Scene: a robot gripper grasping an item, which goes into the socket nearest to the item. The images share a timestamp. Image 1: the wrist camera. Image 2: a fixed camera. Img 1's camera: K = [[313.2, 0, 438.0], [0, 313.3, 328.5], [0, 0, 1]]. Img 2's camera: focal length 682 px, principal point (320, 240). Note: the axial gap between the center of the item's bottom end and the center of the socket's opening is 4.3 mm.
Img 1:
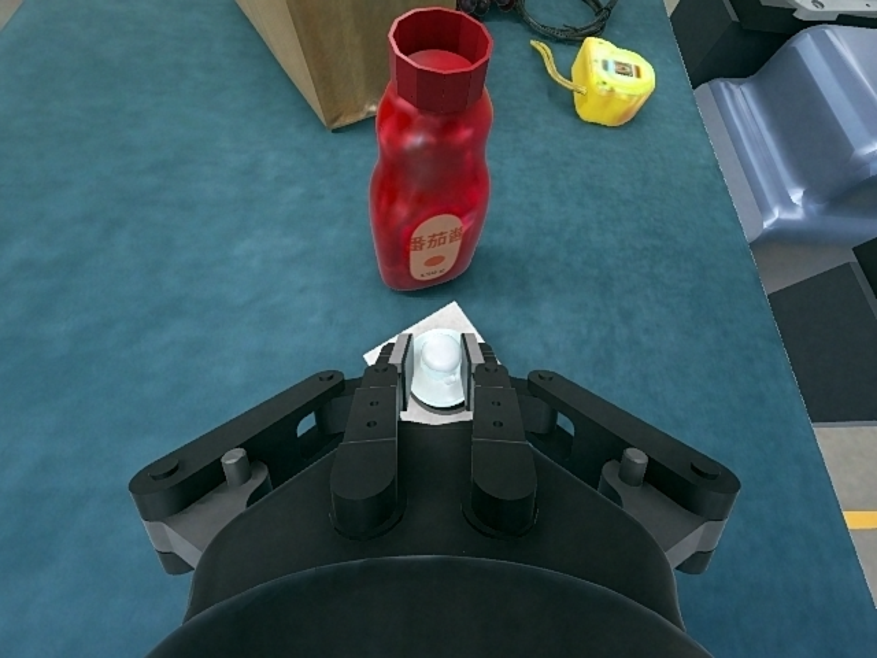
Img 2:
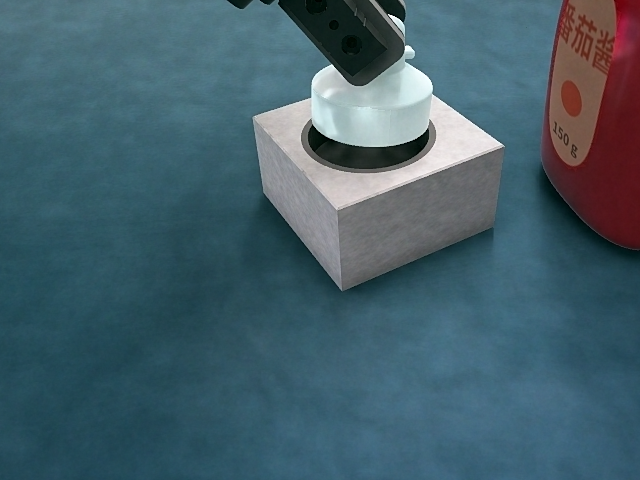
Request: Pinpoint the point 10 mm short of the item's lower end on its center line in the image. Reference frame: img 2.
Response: (371, 94)

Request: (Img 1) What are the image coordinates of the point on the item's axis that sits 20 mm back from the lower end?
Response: (441, 360)

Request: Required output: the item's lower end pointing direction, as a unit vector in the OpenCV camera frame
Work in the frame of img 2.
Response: [-0.01, 0.81, 0.58]

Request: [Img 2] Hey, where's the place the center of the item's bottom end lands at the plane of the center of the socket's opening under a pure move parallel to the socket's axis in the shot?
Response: (370, 130)

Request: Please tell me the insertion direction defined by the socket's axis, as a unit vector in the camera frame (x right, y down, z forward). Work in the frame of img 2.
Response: [0.06, 0.75, 0.66]

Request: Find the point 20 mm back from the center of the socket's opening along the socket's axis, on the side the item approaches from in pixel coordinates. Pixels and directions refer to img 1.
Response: (449, 365)

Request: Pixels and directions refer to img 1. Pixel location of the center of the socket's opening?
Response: (445, 373)

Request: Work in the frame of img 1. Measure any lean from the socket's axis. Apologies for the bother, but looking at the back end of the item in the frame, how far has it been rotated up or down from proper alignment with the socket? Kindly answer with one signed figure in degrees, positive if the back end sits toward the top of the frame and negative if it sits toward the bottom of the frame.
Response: +3.4°

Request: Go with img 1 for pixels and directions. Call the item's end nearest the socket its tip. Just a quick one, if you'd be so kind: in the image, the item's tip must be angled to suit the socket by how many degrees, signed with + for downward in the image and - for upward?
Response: -3.4°

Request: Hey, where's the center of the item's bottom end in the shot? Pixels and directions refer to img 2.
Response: (369, 120)

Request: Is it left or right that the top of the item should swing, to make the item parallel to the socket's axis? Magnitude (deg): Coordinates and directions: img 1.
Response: 5.9° right

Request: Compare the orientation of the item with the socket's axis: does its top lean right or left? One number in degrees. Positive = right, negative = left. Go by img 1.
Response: -5.9

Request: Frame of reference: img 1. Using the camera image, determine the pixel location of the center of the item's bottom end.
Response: (442, 370)

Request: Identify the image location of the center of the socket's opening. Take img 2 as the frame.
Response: (368, 133)

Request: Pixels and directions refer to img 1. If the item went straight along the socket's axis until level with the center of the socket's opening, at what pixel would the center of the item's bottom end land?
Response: (441, 372)

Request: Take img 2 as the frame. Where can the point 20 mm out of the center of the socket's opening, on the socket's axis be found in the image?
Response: (367, 83)
